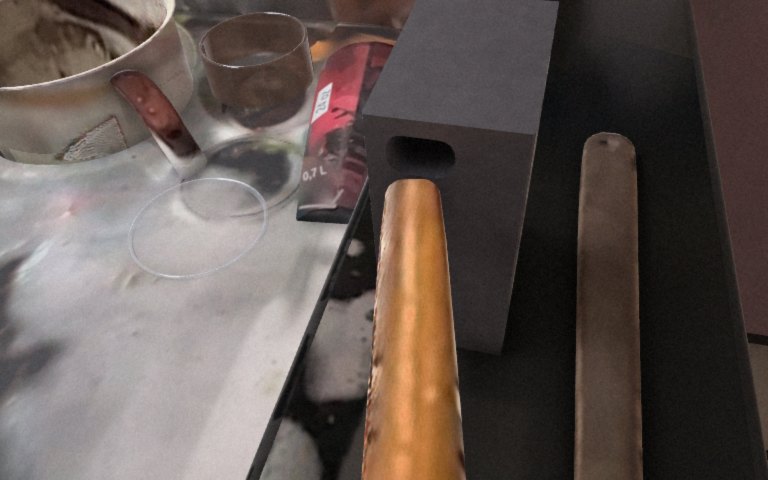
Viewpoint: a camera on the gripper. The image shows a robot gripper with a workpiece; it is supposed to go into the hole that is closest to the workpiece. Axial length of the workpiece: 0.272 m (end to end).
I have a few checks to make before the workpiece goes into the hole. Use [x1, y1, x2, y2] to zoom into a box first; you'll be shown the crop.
[200, 70, 530, 400]
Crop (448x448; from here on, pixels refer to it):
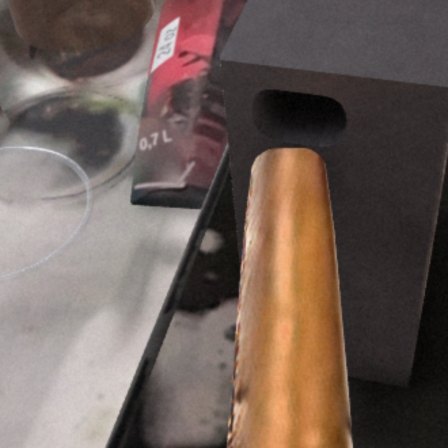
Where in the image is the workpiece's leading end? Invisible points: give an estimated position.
x=288, y=165
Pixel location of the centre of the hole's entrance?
x=298, y=119
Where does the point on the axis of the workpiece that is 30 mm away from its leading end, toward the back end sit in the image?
x=290, y=337
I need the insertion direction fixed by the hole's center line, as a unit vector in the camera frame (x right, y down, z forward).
[0.26, -0.72, 0.64]
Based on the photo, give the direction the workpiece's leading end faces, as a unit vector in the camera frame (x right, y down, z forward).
[0.03, -0.77, 0.64]
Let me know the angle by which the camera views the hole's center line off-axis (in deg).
42°
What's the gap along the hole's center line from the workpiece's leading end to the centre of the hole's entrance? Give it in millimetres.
7 mm
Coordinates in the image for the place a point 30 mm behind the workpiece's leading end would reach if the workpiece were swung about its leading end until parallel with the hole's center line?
x=232, y=326
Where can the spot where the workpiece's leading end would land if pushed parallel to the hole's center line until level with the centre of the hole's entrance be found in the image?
x=299, y=134
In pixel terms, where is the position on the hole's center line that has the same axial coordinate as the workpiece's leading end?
x=287, y=150
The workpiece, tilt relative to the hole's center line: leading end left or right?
Left
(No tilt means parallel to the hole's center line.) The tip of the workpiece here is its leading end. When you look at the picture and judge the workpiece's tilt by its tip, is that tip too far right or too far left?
The tip is too far left.
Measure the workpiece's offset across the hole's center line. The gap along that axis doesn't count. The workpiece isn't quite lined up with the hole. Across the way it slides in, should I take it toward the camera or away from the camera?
toward
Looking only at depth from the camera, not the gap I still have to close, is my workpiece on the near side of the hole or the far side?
It's on the far side.
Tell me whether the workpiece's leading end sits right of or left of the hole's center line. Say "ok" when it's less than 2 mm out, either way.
ok
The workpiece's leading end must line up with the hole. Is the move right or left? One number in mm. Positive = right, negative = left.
-1
